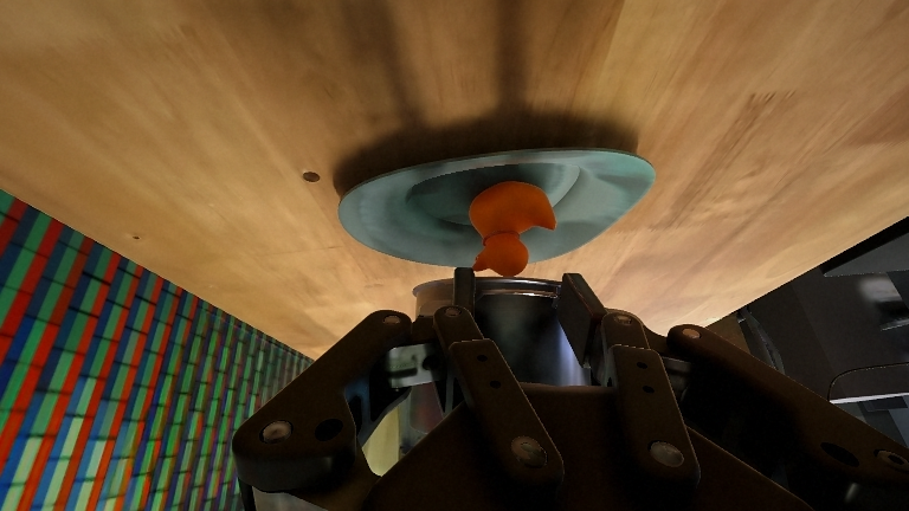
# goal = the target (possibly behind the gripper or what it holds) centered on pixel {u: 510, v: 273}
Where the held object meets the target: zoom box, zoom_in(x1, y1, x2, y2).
zoom_in(350, 170, 620, 440)
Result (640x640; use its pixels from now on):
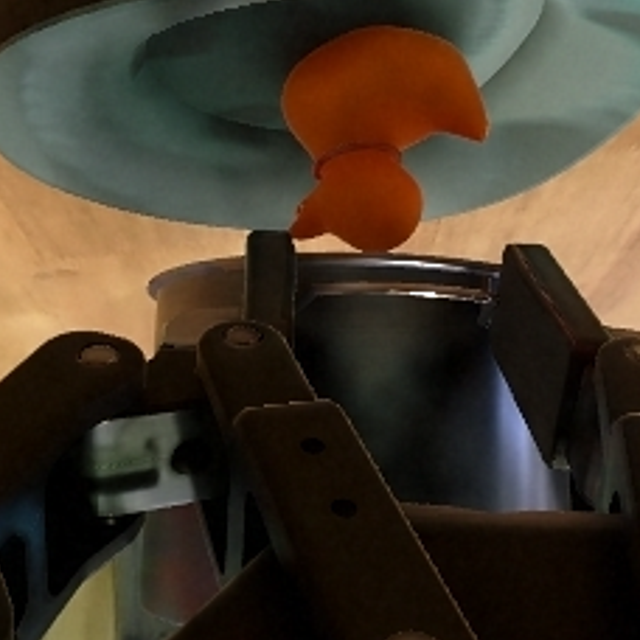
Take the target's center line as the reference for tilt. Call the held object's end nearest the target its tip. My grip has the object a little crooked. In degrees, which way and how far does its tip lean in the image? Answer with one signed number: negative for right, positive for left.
-9°
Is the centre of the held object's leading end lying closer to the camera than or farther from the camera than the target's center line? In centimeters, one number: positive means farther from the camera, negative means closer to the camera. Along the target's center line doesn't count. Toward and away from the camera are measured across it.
0.14
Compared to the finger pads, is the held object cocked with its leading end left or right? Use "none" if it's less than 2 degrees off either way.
none
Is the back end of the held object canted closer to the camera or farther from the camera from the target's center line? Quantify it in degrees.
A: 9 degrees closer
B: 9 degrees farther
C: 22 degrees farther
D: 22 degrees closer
B
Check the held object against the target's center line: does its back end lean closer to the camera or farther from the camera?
farther
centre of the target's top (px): (379, 244)
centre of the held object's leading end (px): (355, 294)
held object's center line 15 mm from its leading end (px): (354, 360)
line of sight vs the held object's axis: 80 degrees
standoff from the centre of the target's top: 1.08 cm
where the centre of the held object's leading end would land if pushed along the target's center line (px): (348, 251)
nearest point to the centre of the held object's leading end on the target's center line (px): (386, 288)
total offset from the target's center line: 0.75 cm
